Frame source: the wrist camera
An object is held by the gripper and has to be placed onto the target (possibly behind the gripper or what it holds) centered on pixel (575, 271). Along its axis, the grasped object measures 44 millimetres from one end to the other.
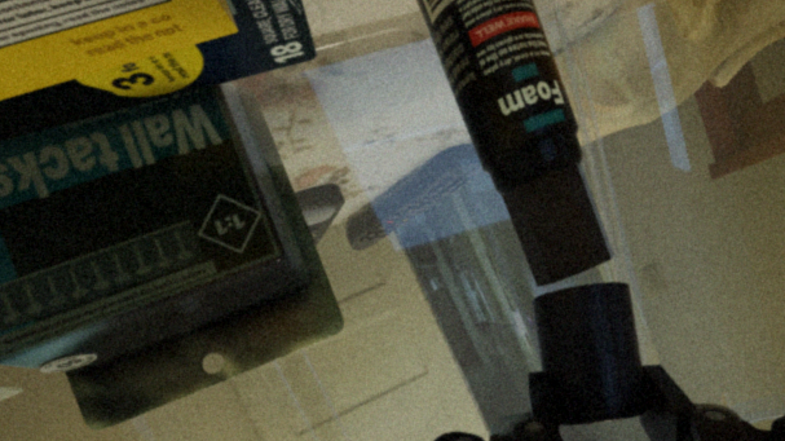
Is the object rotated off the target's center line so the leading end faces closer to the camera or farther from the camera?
farther

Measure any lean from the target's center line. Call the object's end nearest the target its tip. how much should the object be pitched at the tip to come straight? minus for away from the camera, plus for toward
+16°

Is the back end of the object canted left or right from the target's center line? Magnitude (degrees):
left, 12°

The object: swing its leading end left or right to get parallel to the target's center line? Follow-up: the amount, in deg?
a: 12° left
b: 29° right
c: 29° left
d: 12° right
a

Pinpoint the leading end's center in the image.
(579, 294)

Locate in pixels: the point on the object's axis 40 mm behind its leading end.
(597, 406)

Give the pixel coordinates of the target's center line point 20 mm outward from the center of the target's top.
(595, 323)

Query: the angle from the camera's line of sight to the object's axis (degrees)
81°

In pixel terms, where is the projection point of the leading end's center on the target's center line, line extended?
(583, 292)

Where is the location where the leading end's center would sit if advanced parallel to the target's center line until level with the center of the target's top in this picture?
(571, 273)

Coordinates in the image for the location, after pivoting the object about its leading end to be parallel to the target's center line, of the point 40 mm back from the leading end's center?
(618, 395)
